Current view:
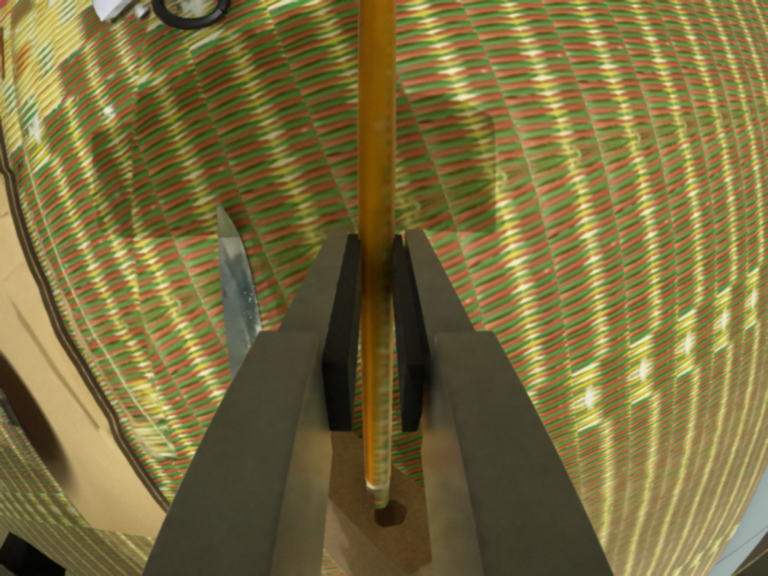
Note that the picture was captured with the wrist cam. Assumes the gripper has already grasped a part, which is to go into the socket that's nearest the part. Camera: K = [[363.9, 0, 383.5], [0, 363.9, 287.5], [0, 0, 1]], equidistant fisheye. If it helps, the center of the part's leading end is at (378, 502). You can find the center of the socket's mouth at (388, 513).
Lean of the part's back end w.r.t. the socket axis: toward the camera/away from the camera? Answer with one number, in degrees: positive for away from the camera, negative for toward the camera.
-4

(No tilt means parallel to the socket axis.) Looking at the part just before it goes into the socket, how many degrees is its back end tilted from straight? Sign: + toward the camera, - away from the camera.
+4°

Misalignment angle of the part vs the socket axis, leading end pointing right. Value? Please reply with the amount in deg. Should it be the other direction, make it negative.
0

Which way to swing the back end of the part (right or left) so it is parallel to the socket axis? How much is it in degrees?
0°
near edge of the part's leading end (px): (378, 510)
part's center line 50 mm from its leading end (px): (377, 384)
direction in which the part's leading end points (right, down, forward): [0.00, 0.94, 0.34]
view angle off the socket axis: 39°
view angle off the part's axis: 37°
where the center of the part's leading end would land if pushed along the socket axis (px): (378, 513)
